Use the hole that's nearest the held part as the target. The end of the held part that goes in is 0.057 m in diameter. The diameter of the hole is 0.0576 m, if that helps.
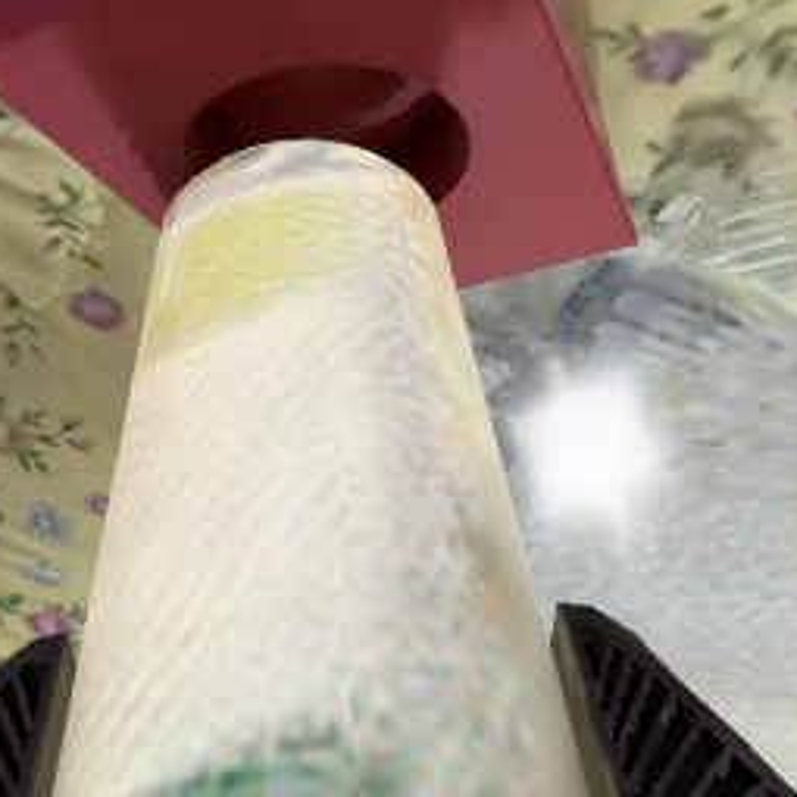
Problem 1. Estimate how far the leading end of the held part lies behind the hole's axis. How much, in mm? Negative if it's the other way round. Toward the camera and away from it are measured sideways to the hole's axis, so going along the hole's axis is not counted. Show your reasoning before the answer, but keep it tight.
Leading end at [301, 234], hole at [325, 162]
Gap along the axis ≈ 9.2 mm
Pushed straight in, it lands at [300, 196]
Its miss has a component of 32.8 px away from the viewer
Scale that way ≈ 2.83 px/mm
Offset = 32.8 / 2.83 = 11.6 mm
=> 11.6
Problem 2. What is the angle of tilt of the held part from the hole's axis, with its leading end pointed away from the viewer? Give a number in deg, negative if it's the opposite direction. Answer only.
10
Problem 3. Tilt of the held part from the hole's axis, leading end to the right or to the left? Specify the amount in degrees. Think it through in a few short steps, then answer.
Leading end at [301, 234]
50 mm back along its center line: [309, 468]
If it were straight, that would be at [306, 490]
The difference has a component of 4.1 px to the right
At about 6.13 px/mm, that's 4.1 / 6.13 = 0.7 mm
Its tail end leans asin(0.7 / 50) = 1° that way, so its leading end points to the left
=> 1° left
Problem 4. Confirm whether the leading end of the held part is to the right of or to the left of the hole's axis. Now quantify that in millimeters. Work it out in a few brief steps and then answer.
Leading end at [301, 234], hole at [325, 162]
Gap along the axis ≈ 9.2 mm
Pushed straight in, it lands at [300, 196]
Its miss has a component of 26.5 px to the left
Scale that way ≈ 4.9 px/mm
Offset = 26.5 / 4.9 = 5.4 mm
=> 5.4 mm left
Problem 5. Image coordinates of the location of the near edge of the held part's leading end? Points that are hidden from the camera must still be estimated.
[296, 135]
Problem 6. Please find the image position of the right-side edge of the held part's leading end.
[432, 228]
